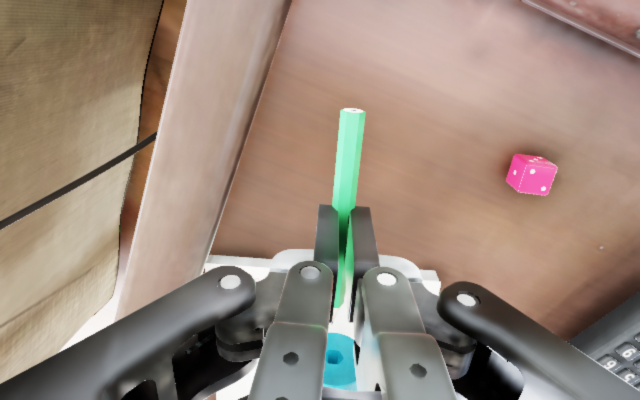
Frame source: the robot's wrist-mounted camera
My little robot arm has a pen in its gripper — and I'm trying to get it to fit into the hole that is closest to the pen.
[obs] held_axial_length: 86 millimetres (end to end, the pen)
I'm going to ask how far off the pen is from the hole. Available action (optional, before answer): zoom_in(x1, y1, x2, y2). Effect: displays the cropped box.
zoom_in(270, 290, 380, 400)
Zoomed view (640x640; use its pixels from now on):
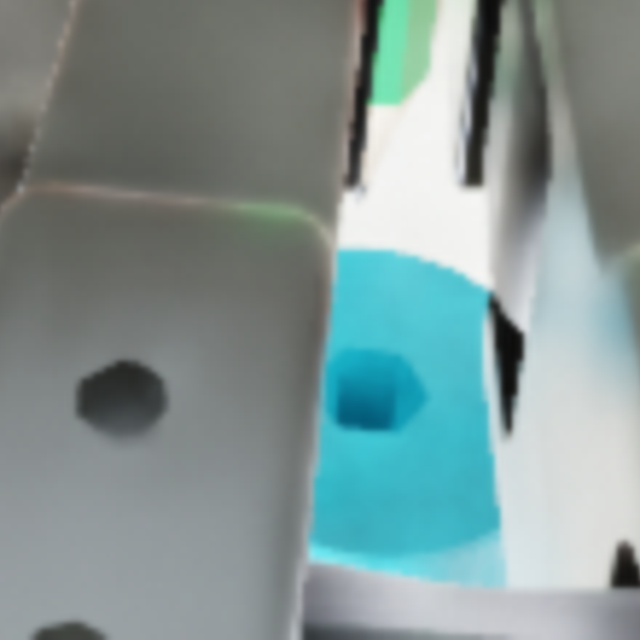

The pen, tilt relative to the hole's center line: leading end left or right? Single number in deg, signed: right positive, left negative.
0.4

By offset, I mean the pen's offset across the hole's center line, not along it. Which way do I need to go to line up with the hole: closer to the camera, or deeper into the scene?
Deeper into the scene.

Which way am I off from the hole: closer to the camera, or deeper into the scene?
Closer to the camera.
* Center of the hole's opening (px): (369, 389)
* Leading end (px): (357, 204)
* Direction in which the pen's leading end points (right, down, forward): [-0.07, 0.91, 0.40]
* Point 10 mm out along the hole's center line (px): (381, 289)
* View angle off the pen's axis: 48.9 degrees
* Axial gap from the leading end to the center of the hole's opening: 23.2 mm
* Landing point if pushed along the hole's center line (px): (329, 448)
